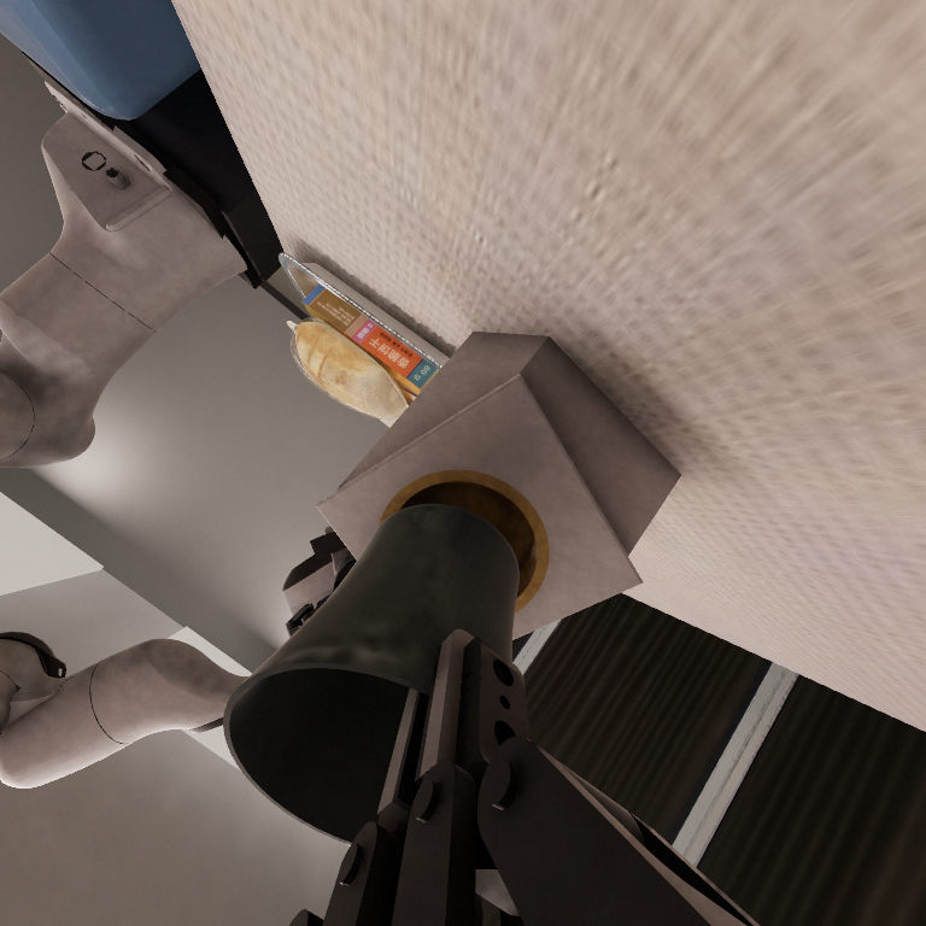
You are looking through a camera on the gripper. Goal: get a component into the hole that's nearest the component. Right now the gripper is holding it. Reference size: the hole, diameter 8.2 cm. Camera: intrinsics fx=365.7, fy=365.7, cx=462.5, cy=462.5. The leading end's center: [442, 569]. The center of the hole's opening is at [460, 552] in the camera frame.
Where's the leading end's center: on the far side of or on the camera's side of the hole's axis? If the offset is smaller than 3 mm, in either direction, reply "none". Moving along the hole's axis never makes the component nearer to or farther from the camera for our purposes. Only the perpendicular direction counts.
Far side
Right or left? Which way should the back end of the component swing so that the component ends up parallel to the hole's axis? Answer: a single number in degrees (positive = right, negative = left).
+1
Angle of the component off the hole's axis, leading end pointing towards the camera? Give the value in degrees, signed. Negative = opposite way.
+8
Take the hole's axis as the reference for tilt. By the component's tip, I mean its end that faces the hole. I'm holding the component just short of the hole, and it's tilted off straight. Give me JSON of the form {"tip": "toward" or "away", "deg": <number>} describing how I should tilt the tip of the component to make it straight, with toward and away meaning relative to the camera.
{"tip": "away", "deg": 8}
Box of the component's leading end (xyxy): [370, 502, 518, 626]
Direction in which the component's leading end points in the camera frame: [0.16, -0.38, 0.91]
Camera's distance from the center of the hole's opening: 20.6 cm
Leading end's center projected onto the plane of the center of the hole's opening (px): [444, 561]
